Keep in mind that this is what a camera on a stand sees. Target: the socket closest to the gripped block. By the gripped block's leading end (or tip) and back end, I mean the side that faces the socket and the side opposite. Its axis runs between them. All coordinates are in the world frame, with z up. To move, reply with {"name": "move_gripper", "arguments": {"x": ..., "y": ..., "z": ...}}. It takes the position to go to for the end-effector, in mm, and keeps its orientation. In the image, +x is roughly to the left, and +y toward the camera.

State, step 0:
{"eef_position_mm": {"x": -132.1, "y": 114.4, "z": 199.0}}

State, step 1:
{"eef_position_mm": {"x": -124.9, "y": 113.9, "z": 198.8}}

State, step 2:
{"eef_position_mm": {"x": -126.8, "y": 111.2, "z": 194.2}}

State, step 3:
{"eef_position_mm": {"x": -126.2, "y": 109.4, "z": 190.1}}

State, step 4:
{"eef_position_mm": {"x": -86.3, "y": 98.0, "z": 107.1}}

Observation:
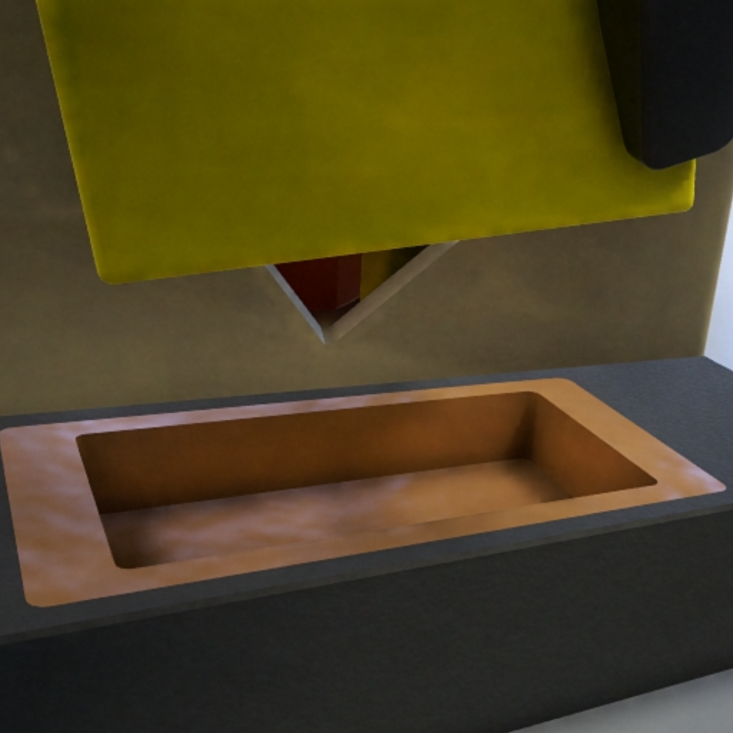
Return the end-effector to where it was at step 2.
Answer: {"name": "move_gripper", "arguments": {"x": -126.8, "y": 111.2, "z": 194.2}}
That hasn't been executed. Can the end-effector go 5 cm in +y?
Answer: {"name": "move_gripper", "arguments": {"x": -86.3, "y": 148.0, "z": 107.1}}
